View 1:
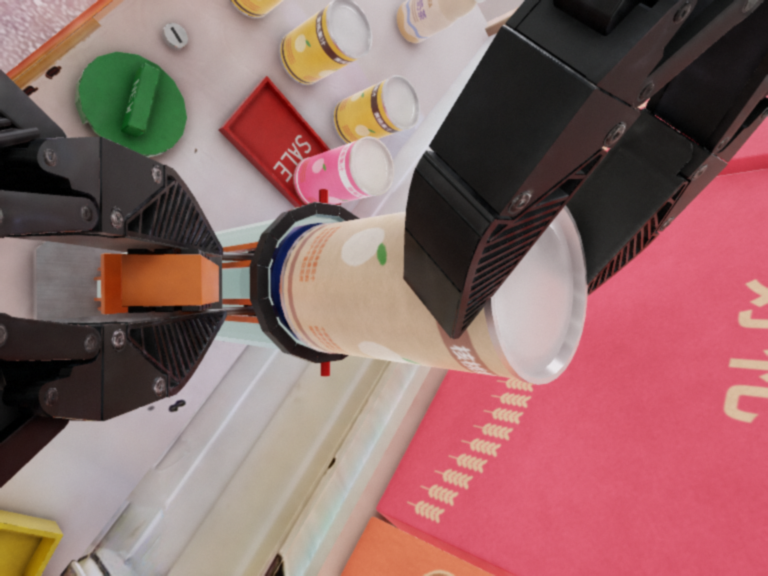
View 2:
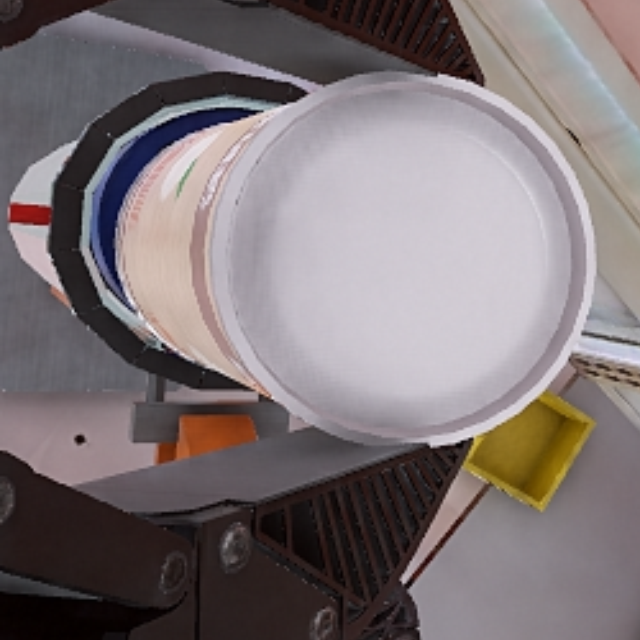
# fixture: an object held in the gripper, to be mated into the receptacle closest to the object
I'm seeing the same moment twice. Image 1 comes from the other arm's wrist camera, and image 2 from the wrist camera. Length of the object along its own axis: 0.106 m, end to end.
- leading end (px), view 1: [335, 288]
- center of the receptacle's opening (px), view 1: [328, 282]
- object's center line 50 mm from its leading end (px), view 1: [414, 287]
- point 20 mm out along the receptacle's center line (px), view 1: [355, 281]
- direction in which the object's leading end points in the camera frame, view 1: [-0.70, 0.01, 0.72]
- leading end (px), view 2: [266, 249]
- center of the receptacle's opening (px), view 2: [245, 234]
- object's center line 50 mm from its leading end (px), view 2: [327, 254]
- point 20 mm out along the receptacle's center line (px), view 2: [264, 235]
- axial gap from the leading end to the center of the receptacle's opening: 9.7 mm
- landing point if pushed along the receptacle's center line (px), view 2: [257, 248]
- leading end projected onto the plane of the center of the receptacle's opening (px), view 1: [323, 288]

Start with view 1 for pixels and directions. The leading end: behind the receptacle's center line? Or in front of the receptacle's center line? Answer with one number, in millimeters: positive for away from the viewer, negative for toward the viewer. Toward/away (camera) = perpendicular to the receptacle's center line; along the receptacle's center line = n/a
-3.3

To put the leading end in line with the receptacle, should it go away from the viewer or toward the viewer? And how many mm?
away, 3.3 mm

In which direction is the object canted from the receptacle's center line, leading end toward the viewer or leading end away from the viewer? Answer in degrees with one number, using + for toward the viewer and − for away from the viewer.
0.9

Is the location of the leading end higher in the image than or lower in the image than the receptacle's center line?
lower

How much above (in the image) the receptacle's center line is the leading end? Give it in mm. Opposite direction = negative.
-2.8

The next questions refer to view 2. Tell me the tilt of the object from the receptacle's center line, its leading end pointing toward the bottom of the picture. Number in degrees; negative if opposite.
0.8
